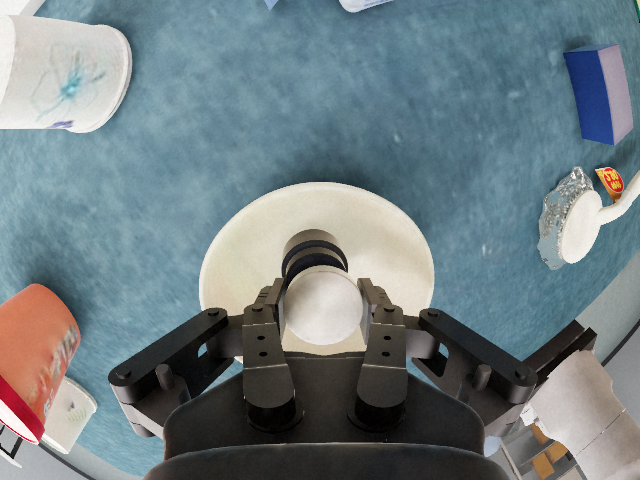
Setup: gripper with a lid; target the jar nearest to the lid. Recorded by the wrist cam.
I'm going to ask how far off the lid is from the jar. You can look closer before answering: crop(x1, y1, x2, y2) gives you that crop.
crop(280, 220, 430, 370)
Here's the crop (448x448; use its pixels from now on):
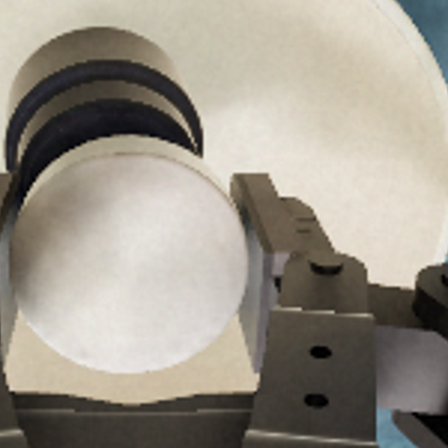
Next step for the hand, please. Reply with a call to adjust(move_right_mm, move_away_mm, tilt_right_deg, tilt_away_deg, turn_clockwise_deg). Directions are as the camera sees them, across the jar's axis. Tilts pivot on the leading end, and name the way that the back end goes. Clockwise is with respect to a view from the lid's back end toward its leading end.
adjust(-1.4, -6.2, 3, 16, 0)
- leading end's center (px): (128, 243)
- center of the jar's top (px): (110, 187)
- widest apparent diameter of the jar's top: 183 px
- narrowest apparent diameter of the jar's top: 153 px
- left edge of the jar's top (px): (19, 203)
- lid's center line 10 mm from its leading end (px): (128, 264)
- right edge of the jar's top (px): (201, 170)
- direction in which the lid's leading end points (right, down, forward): [0.00, -0.14, 0.99]
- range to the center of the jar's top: 15.4 cm
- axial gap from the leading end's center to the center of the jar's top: 9.7 mm
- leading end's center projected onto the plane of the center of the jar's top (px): (122, 213)
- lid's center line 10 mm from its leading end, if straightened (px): (134, 277)
